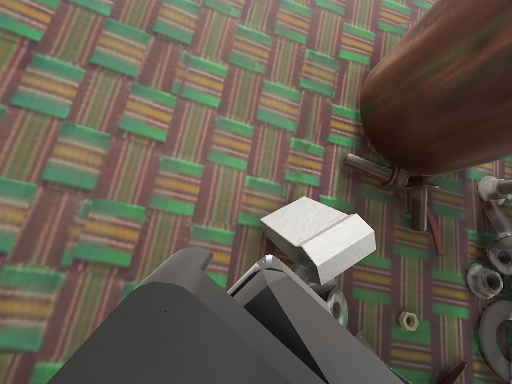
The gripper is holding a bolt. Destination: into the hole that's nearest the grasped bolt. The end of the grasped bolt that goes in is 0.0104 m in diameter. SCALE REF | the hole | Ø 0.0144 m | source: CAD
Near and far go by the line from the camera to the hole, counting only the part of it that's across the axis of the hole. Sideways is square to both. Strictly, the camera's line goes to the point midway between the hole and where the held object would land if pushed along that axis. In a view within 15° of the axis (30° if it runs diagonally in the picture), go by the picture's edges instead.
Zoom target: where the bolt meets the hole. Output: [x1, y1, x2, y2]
[240, 220, 340, 320]
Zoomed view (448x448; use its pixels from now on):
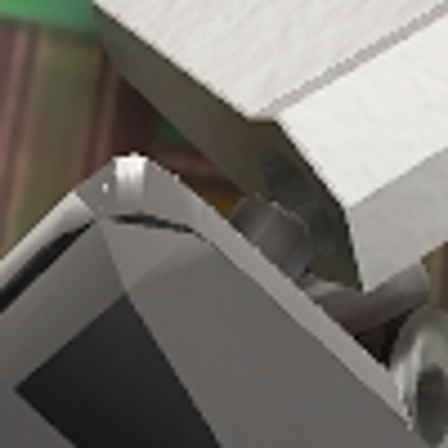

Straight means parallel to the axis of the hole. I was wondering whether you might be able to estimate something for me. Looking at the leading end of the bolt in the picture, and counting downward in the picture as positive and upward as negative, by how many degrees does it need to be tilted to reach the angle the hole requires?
+21°

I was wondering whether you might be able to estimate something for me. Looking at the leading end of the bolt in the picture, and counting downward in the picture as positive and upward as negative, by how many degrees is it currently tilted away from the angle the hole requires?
-21°

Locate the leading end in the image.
[281, 219]

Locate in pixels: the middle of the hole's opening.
[296, 201]

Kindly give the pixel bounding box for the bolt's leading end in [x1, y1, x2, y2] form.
[245, 189, 319, 248]

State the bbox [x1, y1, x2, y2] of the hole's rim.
[260, 146, 335, 256]

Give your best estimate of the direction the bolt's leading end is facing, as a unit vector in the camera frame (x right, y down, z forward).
[0.61, -0.66, 0.43]

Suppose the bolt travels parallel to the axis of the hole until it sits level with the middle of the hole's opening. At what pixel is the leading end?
[296, 209]

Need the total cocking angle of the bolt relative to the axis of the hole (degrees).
22°
